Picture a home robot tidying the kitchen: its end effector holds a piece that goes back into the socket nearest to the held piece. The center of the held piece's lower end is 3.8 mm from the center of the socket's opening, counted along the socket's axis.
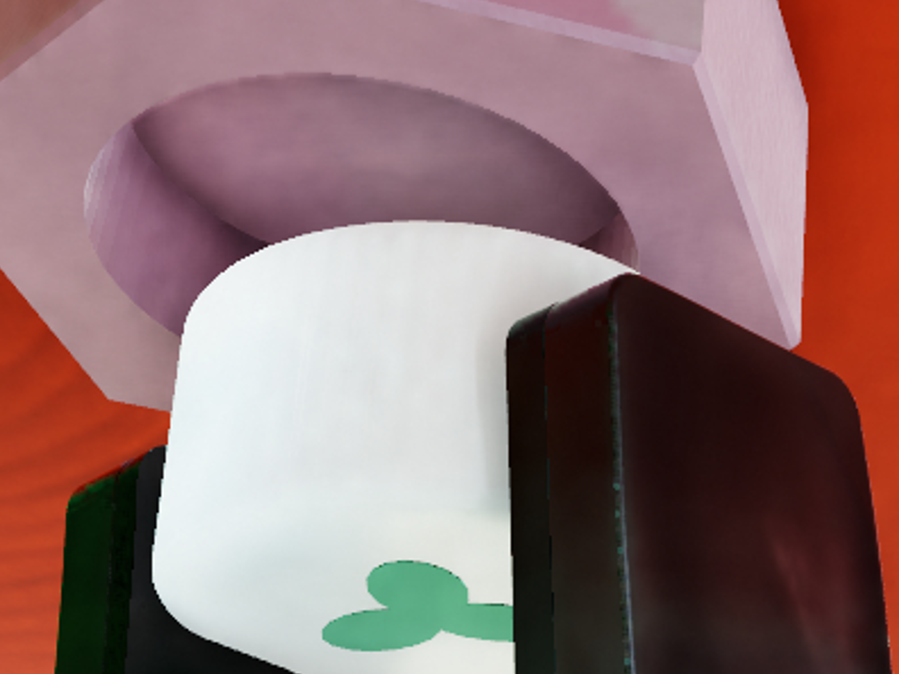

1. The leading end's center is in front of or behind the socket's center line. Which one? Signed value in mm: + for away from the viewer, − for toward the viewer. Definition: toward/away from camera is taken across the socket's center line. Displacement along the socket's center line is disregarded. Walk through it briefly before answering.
Leading end at (449, 352), socket at (361, 254)
Gap along the axis ≈ 3.8 mm
Pushed straight in, it lands at (457, 297)
Its miss has a component of 27.3 px away from the viewer
Scale that way ≈ 9.63 px/mm
Offset = 27.3 / 9.63 = 2.8 mm
Answer: +2.8
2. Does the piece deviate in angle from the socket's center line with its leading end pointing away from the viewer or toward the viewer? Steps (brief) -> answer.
Leading end at (449, 352)
10 mm back along its center line: (437, 510)
If it were straight, that would be at (427, 503)
The difference has a component of 5.9 px away from the viewer
At about 8.59 px/mm, that's 5.9 / 8.59 = 0.7 mm
Its back end leans asin(0.7 / 10) = 4° that way, so its leading end points toward the viewer
Answer: toward
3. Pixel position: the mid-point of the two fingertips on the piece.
(443, 436)
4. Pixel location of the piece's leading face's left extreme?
(185, 324)
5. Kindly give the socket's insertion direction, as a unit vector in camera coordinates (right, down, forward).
[0.10, -0.82, 0.57]
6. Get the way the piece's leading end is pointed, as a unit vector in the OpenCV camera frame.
[0.05, -0.86, 0.50]
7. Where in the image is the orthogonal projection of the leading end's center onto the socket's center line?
(352, 309)
